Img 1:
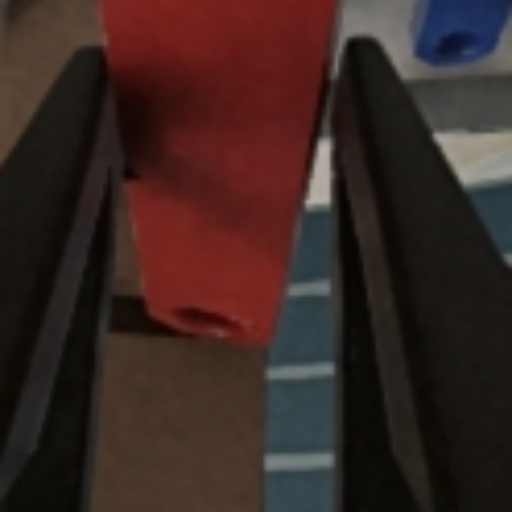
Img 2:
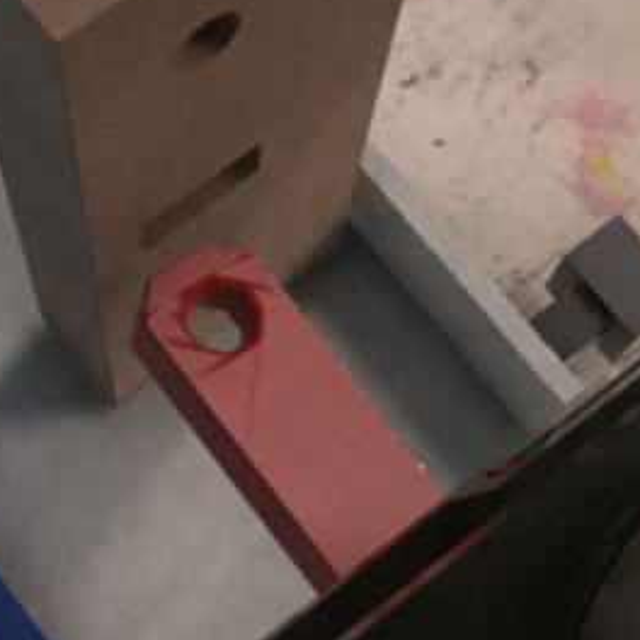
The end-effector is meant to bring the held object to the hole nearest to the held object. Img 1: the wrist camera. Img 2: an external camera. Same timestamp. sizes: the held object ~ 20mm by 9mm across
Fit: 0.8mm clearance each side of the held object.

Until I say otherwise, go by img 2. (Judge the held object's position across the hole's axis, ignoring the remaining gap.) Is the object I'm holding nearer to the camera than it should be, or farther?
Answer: It's nearer than it should be.
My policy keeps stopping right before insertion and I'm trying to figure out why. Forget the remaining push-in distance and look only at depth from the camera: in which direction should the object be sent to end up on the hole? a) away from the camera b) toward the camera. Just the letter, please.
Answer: a
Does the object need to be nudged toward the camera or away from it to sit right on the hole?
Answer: Away from it
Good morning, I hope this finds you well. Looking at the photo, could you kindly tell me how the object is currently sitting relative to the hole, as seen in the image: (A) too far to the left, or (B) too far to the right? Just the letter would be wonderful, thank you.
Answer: A
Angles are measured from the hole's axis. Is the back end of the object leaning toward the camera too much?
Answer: No
